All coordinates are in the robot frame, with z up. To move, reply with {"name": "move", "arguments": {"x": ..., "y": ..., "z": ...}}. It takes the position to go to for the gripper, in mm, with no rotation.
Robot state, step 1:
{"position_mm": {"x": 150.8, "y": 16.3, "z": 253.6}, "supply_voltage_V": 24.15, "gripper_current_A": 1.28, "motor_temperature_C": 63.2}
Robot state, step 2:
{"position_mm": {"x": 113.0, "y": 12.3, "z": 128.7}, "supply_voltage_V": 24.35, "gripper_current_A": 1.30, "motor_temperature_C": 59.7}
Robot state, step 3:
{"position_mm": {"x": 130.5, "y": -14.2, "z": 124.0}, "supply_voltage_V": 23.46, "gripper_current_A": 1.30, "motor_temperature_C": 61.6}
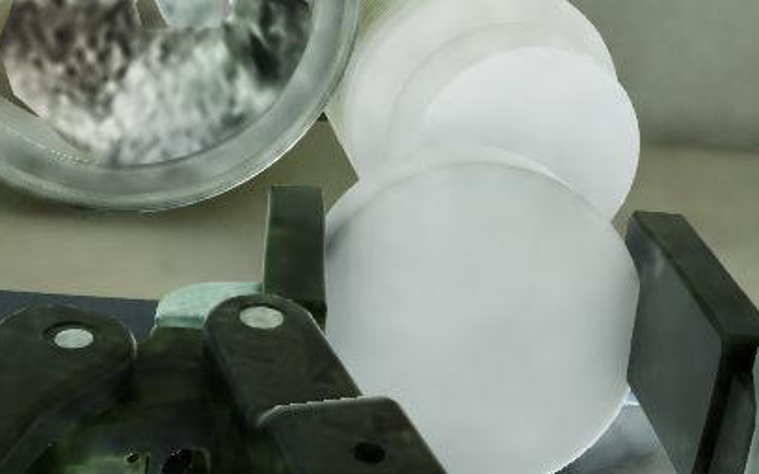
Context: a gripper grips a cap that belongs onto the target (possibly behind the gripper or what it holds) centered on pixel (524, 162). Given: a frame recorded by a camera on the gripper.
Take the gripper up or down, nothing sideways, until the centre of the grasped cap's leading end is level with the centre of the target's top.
{"name": "move", "arguments": {"x": 130.5, "y": -14.2, "z": 96.5}}

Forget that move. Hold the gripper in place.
{"name": "move", "arguments": {"x": 130.5, "y": -14.2, "z": 124.0}}

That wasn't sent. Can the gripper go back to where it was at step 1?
{"name": "move", "arguments": {"x": 150.8, "y": 16.3, "z": 253.6}}
